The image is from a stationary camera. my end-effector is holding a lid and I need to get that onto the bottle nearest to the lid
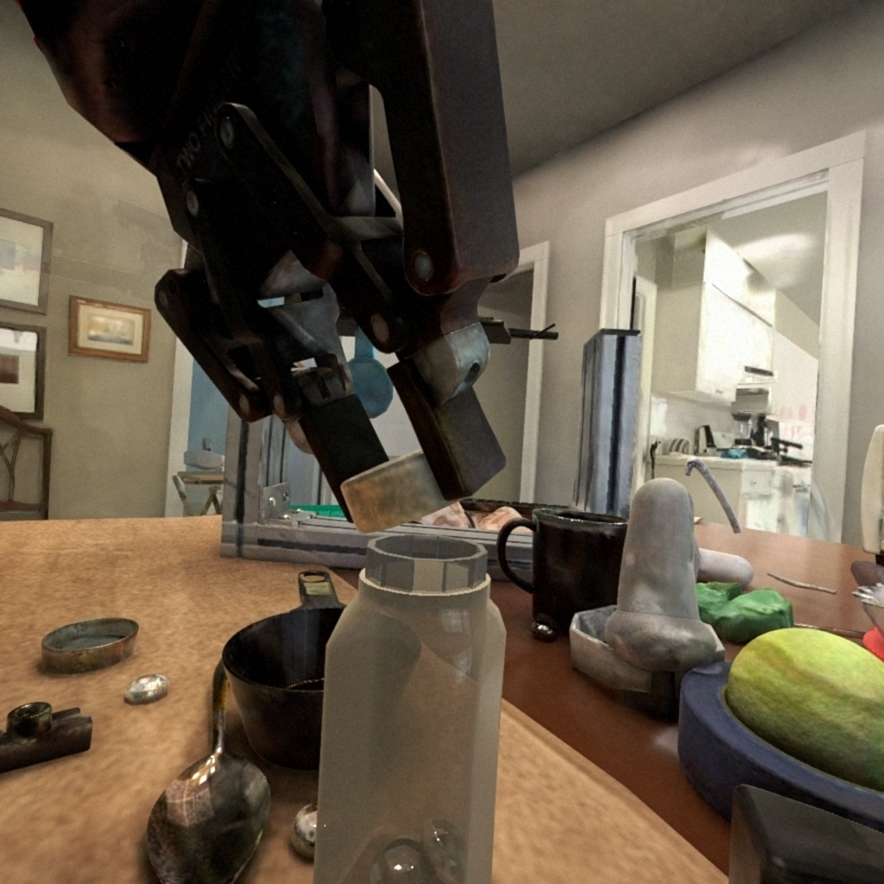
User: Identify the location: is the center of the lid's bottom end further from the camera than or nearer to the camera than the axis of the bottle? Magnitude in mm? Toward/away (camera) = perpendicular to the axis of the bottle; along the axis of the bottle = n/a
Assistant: 0.2 mm further

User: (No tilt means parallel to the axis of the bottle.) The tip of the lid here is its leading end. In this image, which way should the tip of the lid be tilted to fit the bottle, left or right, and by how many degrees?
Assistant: Left, 25 degrees

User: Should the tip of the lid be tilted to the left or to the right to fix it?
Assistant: The tip should be tilted to the left.

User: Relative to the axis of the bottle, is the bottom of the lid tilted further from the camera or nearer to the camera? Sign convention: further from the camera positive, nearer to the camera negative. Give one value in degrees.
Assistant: +1

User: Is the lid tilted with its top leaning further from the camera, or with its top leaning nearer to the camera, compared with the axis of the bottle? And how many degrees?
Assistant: 1 degree nearer
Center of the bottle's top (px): x=427, y=545
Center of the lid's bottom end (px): x=424, y=505
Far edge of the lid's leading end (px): x=424, y=497
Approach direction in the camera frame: [-0.06, 1.00, -0.01]
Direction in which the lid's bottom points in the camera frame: [0.36, 0.93, 0.02]
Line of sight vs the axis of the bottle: 78 degrees
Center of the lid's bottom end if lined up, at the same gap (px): x=429, y=506
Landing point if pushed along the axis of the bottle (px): x=421, y=545
